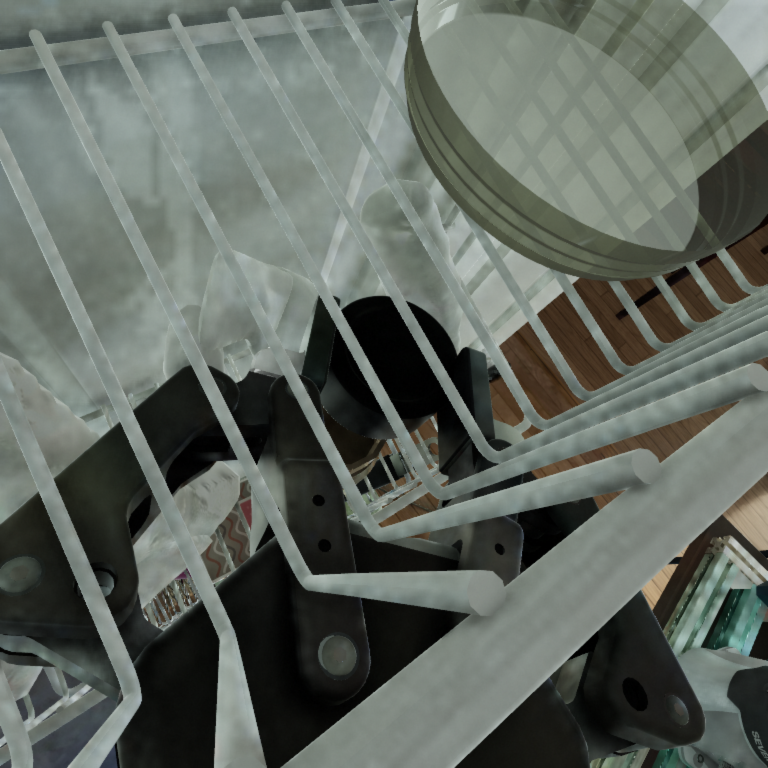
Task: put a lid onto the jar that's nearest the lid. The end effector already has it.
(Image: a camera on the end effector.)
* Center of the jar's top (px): [339, 417]
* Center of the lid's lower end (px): [375, 379]
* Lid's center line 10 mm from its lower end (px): [386, 365]
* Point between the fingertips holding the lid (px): [395, 339]
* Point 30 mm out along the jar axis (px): [358, 388]
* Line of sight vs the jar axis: 20.6°
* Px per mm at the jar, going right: 2.7
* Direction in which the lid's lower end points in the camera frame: [-0.35, 0.44, 0.82]
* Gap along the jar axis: 0.0185 m
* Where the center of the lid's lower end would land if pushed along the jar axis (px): [362, 396]

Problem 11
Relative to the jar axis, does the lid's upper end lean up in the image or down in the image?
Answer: Up

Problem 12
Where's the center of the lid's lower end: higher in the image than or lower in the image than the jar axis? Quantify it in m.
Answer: 0.0087 m higher

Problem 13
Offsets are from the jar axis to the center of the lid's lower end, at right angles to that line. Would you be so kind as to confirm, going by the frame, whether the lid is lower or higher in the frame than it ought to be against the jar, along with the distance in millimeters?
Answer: Higher, 8.7 mm
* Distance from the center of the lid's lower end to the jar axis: 0.0122 m
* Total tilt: 8.1°
